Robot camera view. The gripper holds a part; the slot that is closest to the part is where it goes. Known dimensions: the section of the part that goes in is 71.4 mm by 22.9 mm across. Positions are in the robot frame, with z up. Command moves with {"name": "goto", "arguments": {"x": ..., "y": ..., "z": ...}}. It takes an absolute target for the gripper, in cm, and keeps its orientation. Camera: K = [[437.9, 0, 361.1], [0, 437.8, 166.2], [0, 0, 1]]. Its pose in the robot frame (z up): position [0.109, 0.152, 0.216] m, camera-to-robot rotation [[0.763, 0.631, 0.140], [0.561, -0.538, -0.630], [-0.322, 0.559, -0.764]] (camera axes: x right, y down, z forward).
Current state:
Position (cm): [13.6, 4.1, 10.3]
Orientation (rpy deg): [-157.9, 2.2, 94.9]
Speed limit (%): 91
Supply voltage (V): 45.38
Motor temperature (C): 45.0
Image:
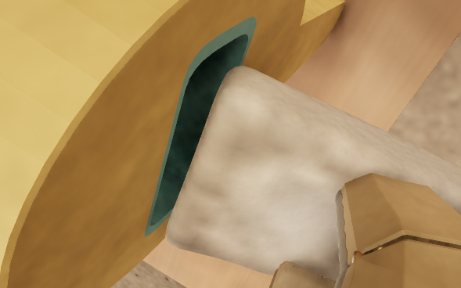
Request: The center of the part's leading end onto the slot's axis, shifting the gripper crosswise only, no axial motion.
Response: {"name": "goto", "arguments": {"x": 13.6, "y": 4.4, "z": 9.9}}
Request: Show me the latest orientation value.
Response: [-157.9, 2.2, 94.9]
